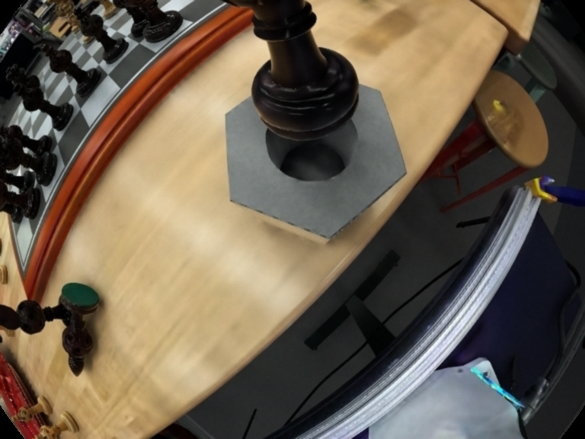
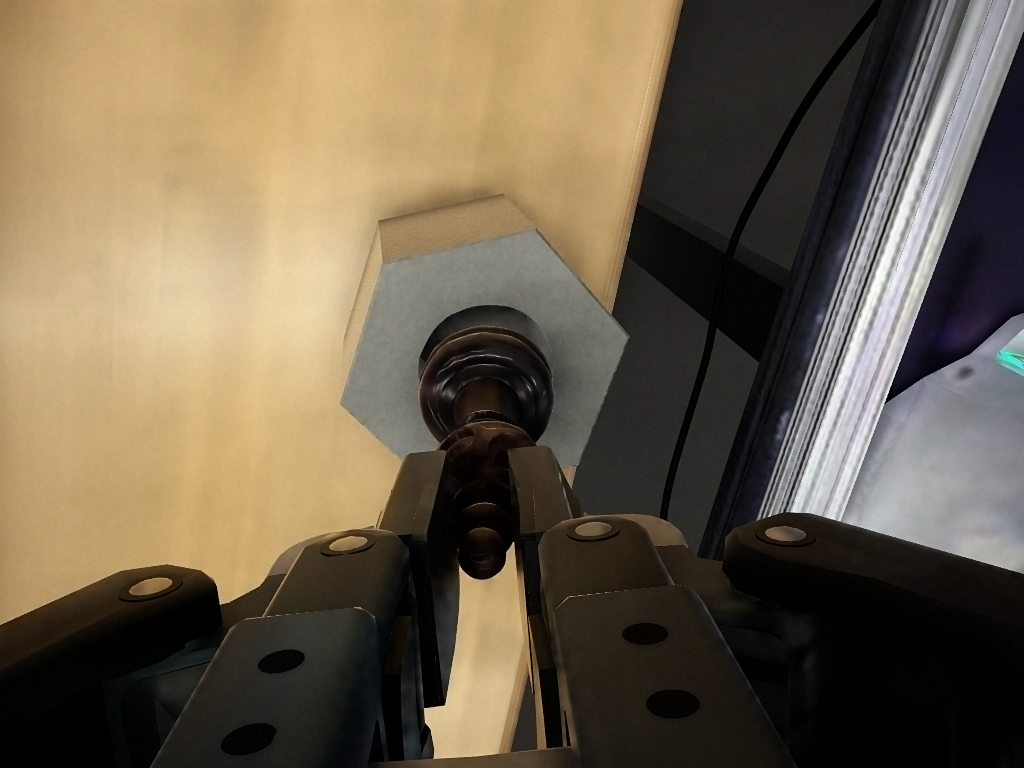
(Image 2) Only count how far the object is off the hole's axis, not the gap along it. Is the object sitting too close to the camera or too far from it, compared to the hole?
Too close

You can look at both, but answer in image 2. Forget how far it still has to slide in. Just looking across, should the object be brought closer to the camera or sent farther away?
farther away

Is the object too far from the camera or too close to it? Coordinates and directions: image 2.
Too close to the camera, by 3 mm.

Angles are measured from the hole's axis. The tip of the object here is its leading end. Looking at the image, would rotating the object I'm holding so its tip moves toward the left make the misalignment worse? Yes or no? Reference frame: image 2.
No

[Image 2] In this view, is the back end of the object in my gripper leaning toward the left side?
Yes

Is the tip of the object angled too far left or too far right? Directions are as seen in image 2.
Too far right

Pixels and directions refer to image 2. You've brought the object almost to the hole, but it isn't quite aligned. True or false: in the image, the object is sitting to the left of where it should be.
True

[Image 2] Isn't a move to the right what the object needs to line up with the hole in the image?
Yes
